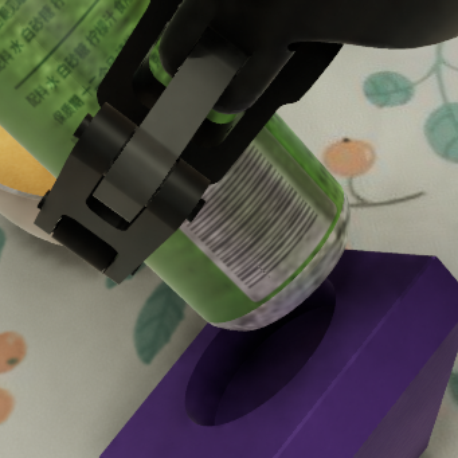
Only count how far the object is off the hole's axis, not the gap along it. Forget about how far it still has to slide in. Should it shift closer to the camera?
Yes

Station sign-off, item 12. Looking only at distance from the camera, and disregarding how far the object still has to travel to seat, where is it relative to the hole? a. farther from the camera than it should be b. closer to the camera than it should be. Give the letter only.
a

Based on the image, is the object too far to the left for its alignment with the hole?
No

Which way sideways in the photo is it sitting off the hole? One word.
right

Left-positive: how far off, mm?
-23.3 mm
